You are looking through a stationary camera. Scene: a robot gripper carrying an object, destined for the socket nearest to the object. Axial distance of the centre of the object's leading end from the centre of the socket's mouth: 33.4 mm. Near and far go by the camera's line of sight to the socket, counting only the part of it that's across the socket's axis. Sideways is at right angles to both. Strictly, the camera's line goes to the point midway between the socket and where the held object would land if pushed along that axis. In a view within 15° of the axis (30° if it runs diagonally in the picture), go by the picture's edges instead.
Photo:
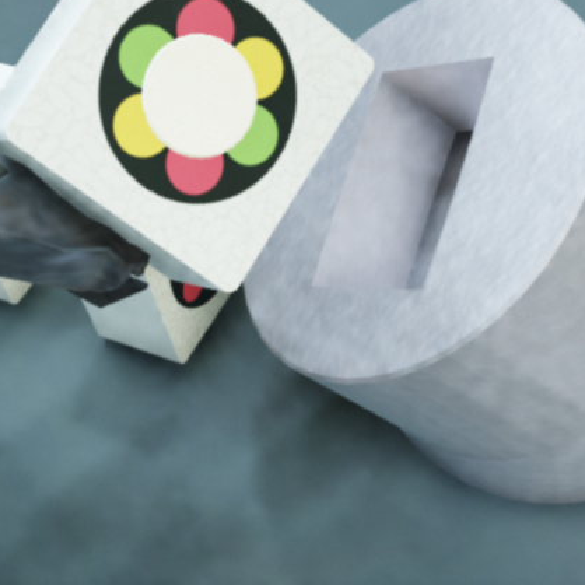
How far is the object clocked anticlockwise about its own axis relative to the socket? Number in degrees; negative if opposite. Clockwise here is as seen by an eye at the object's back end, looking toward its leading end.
-11.3
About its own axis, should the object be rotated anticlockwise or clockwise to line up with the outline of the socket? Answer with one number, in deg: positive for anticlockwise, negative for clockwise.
+11.3
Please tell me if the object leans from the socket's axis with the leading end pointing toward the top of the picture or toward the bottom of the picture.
Down
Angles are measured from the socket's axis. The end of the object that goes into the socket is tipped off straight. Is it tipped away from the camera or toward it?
toward
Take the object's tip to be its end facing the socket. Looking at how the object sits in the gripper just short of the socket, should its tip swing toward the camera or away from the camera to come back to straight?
Its tip should swing 15.7° away from the camera.
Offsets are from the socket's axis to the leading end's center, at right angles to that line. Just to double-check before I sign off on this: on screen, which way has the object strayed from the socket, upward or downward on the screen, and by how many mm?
Downward, 11.8 mm
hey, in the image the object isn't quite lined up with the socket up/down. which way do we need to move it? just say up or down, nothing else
up
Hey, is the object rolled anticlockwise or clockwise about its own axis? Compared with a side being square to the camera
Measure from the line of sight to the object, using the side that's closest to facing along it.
Anticlockwise
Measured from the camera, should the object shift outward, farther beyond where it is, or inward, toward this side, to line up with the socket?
Outward
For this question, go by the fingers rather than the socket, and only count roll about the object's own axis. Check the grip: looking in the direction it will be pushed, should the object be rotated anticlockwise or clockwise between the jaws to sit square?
It should be rotated anticlockwise between the jaws.
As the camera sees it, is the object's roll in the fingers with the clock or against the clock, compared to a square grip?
with the clock
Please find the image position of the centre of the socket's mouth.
[401, 173]
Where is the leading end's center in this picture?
[273, 177]
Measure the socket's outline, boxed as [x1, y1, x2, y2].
[309, 56, 496, 289]
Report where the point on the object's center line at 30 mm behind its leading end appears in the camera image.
[106, 51]
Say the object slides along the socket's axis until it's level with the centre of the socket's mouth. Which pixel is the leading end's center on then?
[415, 273]
